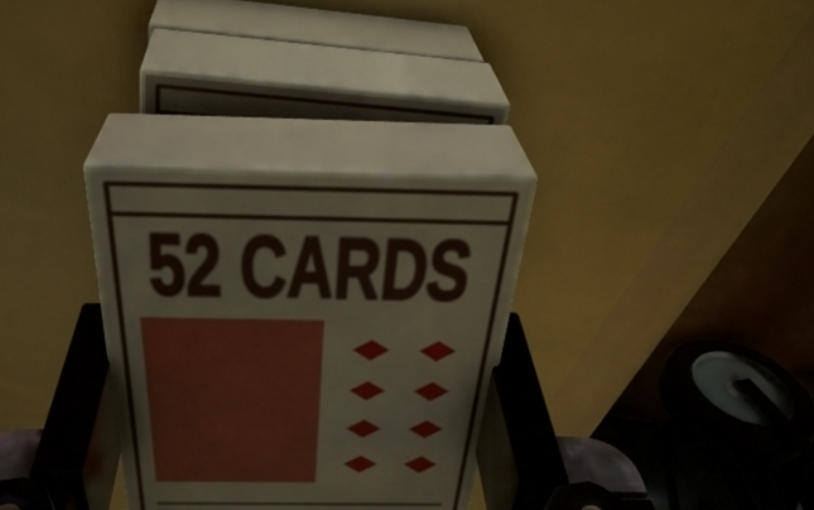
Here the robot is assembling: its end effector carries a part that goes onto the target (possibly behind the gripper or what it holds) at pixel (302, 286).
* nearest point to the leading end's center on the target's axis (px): (303, 333)
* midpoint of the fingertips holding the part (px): (303, 324)
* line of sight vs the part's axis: 39.8°

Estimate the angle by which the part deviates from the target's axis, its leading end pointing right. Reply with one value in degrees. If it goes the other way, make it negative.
1.1
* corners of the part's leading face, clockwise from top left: (107, 111), (511, 124), (444, 493), (148, 492)
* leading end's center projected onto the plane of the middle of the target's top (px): (302, 287)

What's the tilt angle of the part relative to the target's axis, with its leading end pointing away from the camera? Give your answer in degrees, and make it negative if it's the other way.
4.0

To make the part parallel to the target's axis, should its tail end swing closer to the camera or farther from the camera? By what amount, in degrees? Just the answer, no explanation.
farther, 4.0°

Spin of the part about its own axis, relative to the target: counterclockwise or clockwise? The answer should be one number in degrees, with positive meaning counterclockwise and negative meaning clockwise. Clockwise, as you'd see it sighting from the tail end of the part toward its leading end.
4.6

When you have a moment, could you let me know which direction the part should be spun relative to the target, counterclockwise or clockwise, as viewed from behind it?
Clockwise
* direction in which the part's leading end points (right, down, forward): [-0.03, -0.52, 0.85]
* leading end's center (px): (304, 334)

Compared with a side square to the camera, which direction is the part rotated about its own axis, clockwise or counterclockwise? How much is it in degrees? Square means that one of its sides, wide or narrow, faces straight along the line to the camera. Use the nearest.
clockwise, 1.9°

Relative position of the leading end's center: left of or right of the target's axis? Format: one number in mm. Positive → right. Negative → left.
0

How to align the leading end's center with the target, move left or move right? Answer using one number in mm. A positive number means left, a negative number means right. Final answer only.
0
